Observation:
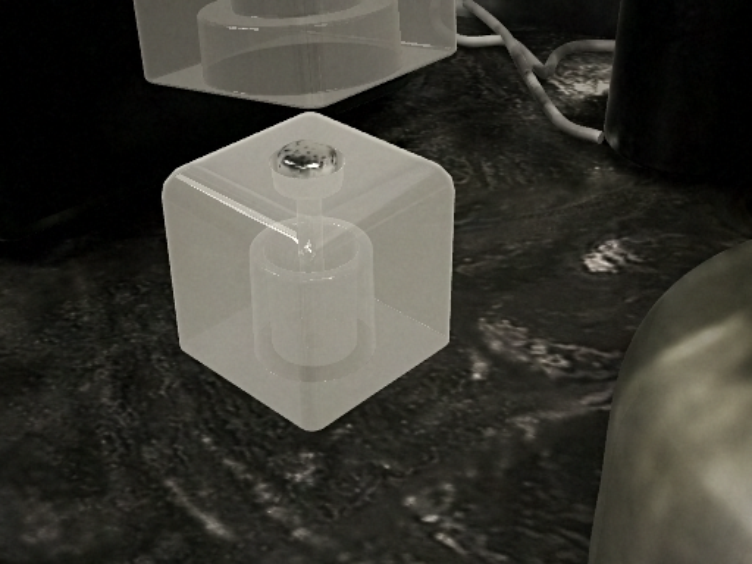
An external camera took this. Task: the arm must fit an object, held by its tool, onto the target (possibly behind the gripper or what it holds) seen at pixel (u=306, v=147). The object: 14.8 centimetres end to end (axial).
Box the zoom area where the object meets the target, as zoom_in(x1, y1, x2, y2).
zoom_in(40, 0, 490, 450)
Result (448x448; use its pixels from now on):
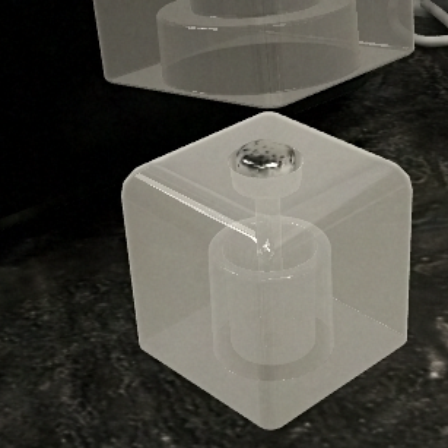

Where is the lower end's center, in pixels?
x=261, y=67

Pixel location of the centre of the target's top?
x=265, y=147

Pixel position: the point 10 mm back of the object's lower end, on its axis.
x=257, y=18

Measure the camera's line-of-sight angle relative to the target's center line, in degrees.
63.1

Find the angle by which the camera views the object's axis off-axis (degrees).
75.9

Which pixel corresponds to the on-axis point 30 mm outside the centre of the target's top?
x=259, y=11

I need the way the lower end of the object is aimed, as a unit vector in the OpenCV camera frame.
[0.06, 0.91, 0.42]

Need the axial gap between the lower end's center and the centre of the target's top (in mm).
18

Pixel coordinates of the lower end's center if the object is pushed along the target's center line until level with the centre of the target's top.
x=265, y=147

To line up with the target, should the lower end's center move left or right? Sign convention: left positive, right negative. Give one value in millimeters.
0

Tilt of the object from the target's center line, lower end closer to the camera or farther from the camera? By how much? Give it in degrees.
8.9° closer

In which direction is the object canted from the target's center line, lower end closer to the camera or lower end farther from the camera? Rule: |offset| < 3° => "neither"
Closer

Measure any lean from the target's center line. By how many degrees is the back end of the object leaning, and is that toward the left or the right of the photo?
2.8°, toward the left.

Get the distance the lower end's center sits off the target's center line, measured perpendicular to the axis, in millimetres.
0
